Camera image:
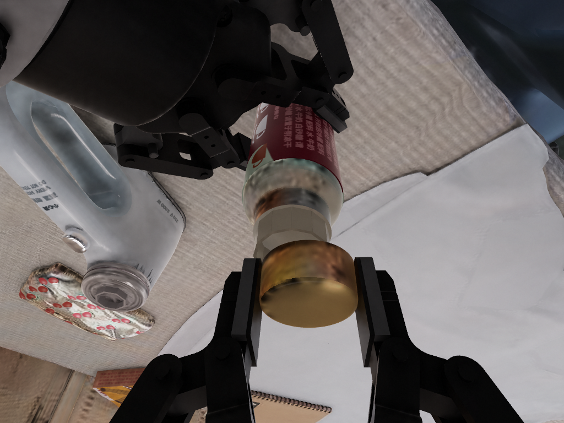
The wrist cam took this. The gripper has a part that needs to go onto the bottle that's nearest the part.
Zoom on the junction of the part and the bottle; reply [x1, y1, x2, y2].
[190, 110, 400, 320]
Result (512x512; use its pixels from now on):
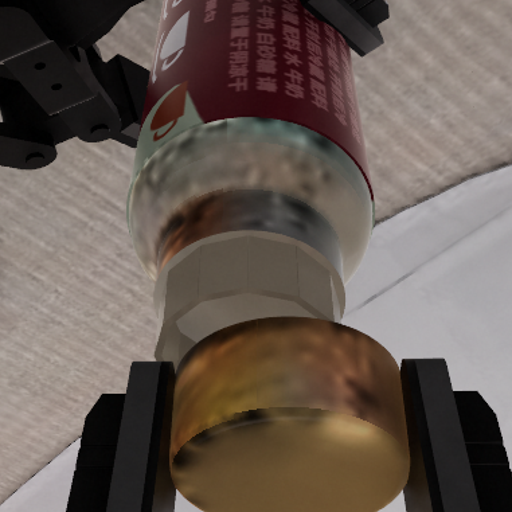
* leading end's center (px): (287, 386)
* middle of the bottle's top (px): (248, 355)
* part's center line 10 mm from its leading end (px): (288, 434)
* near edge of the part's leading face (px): (287, 314)
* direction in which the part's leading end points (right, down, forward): [0.03, -0.73, 0.69]
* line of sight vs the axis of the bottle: 48°
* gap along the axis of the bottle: 6 mm
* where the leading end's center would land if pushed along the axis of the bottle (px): (286, 362)
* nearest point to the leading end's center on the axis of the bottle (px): (248, 379)
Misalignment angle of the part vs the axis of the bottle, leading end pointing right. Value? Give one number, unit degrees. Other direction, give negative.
1
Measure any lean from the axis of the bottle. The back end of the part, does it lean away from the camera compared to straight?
Yes
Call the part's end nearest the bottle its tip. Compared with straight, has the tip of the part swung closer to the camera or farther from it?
closer
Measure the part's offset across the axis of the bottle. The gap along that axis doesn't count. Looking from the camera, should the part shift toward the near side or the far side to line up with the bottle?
Near side
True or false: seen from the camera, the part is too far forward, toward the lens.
False
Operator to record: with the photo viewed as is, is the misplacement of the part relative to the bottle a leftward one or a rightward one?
Rightward
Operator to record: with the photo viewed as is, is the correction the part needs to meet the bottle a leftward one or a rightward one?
Leftward
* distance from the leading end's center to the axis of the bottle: 7 mm
